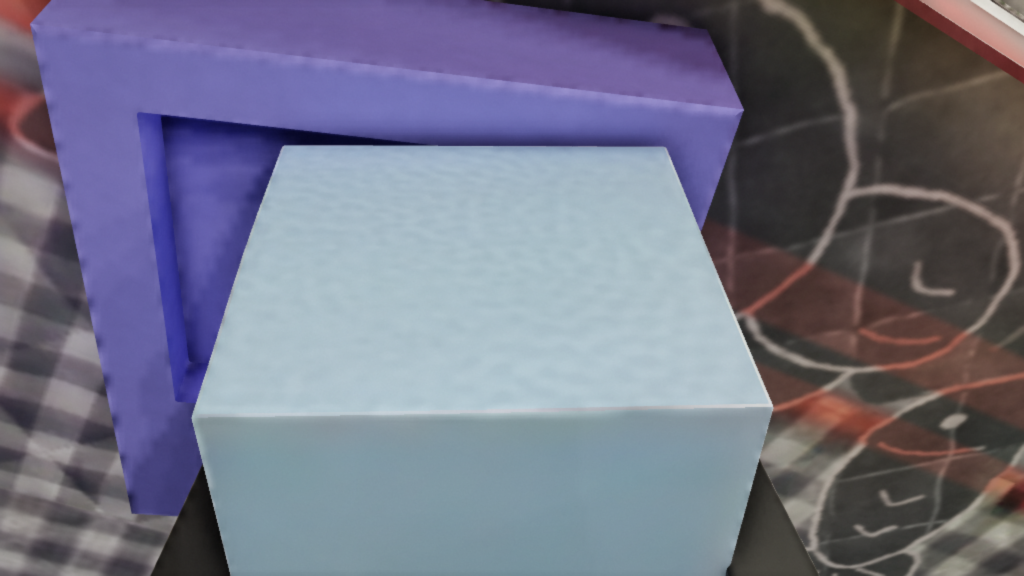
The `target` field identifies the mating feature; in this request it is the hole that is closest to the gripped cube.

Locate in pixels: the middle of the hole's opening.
(343, 292)

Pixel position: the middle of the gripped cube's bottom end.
(475, 302)

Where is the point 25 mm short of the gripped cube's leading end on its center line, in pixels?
(478, 401)

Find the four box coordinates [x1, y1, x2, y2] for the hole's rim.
[135, 111, 551, 425]

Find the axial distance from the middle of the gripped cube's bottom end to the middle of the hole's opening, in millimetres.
4.1

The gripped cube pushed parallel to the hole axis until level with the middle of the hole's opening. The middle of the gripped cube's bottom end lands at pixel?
(475, 286)

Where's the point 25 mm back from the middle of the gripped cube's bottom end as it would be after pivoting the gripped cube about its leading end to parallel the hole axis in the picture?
(475, 410)

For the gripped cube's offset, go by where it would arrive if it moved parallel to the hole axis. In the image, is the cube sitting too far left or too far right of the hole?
Right

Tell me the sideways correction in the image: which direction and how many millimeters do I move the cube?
Left, 23.1 mm

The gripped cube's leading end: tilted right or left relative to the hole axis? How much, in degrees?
1° left

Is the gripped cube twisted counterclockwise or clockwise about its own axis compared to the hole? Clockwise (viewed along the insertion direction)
Counterclockwise

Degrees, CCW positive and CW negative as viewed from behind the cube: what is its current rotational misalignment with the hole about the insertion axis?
7°

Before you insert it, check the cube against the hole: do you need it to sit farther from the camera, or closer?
Farther

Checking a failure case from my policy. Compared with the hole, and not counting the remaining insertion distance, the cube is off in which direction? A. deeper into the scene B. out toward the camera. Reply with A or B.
B

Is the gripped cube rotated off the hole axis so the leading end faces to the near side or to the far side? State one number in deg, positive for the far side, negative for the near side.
5

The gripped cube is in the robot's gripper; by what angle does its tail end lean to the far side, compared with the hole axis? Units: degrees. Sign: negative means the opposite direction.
-5

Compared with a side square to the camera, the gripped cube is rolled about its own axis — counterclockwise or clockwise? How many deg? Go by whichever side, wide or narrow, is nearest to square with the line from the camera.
2° clockwise

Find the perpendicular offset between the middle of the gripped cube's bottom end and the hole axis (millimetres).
23.4
